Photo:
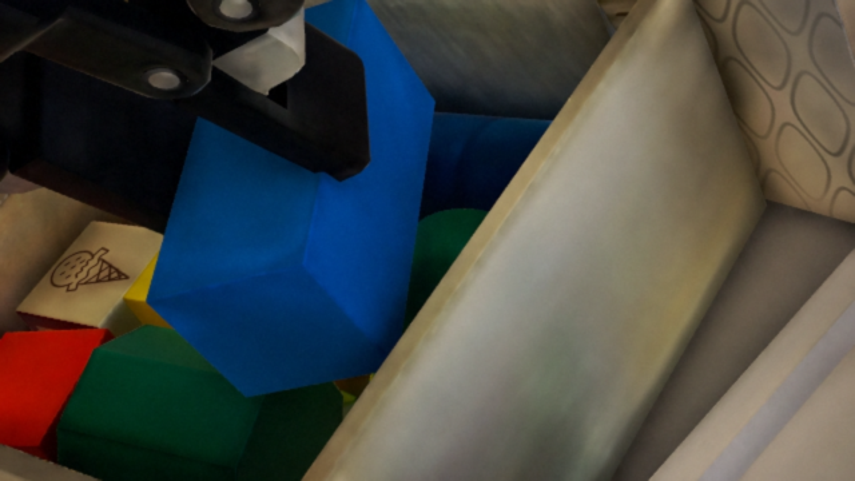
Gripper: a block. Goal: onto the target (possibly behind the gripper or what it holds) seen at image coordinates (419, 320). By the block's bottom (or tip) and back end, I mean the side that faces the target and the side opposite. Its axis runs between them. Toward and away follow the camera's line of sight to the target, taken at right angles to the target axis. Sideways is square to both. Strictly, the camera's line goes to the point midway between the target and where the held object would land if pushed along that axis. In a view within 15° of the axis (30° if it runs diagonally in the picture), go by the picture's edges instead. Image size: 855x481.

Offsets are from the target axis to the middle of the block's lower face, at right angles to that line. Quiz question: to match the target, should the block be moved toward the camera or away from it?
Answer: Toward it

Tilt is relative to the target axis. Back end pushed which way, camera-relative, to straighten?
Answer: Away from the camera.

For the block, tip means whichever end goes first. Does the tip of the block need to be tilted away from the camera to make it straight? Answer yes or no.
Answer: no

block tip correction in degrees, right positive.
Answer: -5

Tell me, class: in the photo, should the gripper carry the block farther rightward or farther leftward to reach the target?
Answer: It should carry it farther rightward.

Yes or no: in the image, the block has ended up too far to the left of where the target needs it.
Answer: Yes
